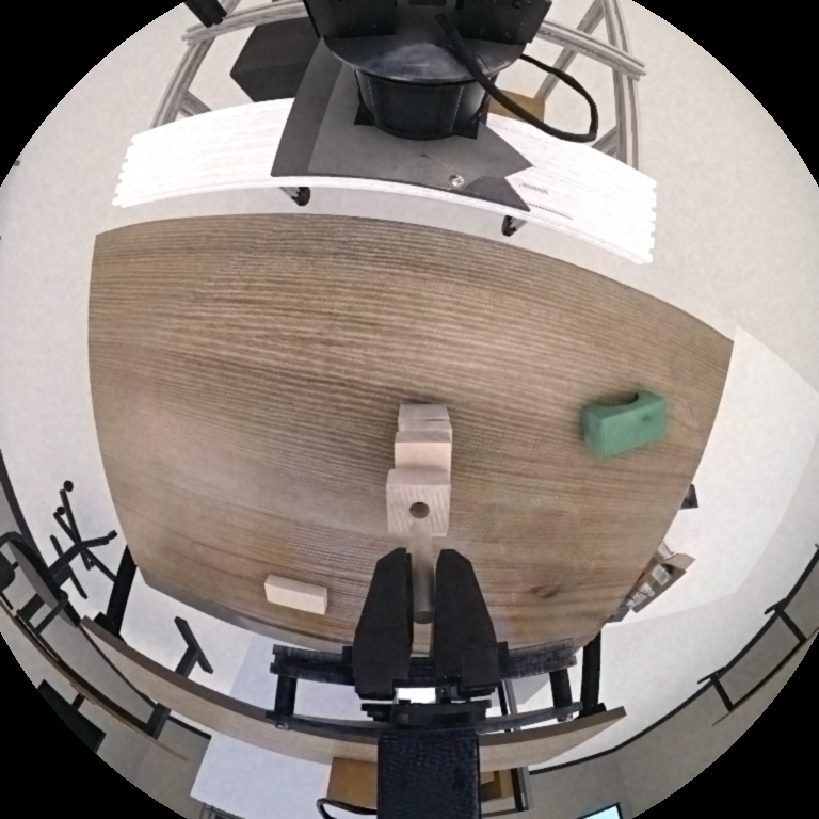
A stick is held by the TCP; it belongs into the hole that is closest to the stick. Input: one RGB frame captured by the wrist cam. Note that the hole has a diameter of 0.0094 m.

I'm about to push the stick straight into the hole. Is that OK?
No. Swing the stick's back end 5 deg towards the camera, pivoting on its leading end. Then push it straight in.
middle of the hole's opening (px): (419, 510)
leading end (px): (420, 527)
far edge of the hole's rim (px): (419, 518)
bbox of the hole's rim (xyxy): [409, 502, 429, 518]
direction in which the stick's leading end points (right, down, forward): [0.00, -0.37, 0.93]
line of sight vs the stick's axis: 43 deg
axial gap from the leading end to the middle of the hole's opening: 13.1 mm
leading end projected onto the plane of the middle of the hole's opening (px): (420, 511)
